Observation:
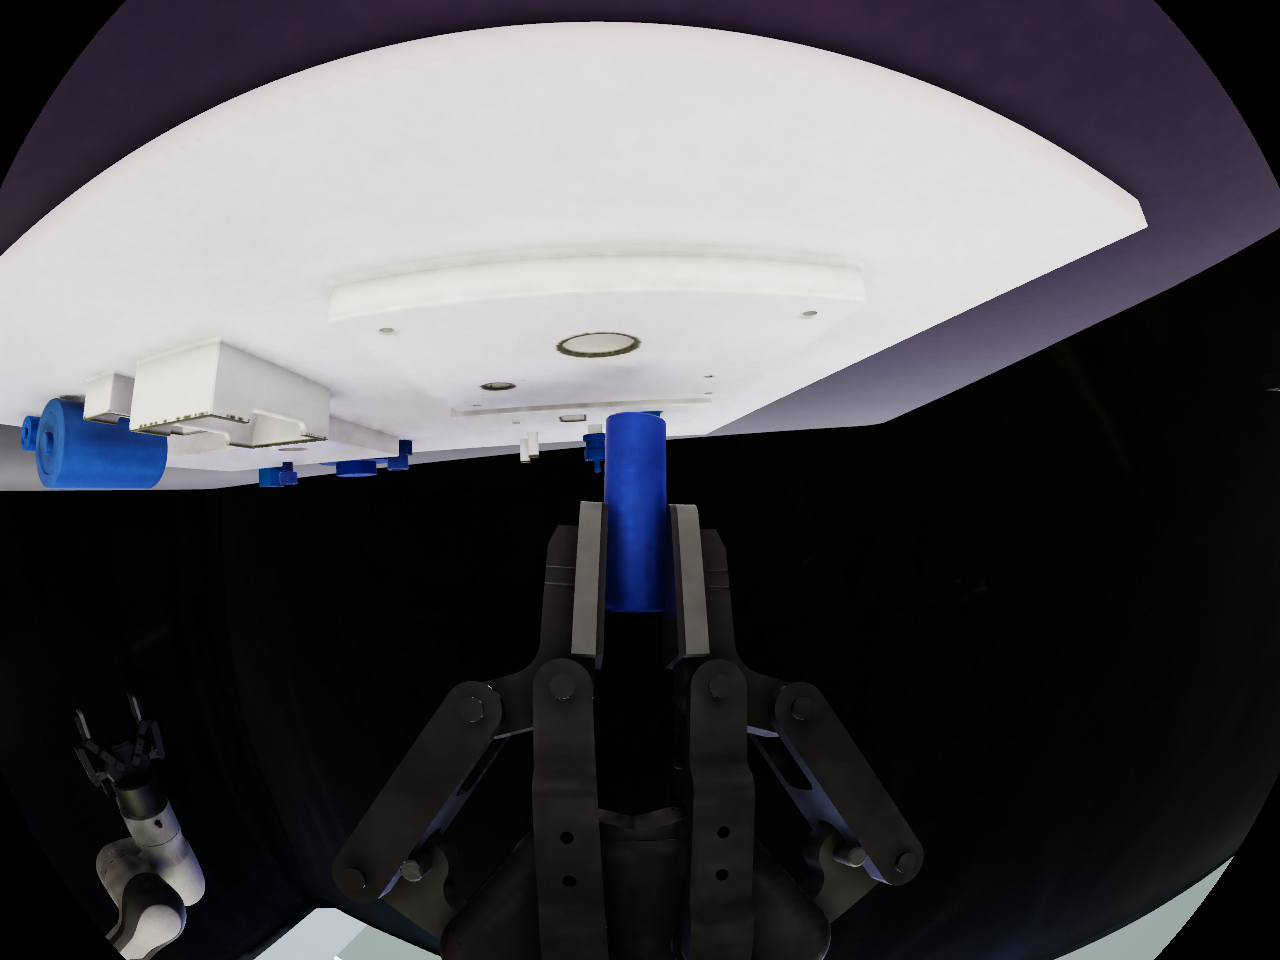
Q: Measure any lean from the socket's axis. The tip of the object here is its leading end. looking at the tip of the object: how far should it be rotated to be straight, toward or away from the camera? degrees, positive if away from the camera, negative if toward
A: -9.1°
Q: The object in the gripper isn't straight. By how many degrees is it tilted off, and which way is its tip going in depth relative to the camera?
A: 9.1°, tip away from the camera
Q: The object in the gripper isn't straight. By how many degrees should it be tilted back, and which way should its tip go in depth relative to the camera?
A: 9.1°, tip toward the camera
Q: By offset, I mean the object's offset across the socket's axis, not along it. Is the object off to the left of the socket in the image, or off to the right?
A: It's off to the right.
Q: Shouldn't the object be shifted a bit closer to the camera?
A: Yes
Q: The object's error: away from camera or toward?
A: Away from the camera.
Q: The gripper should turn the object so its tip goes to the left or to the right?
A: So the tip goes to the left.
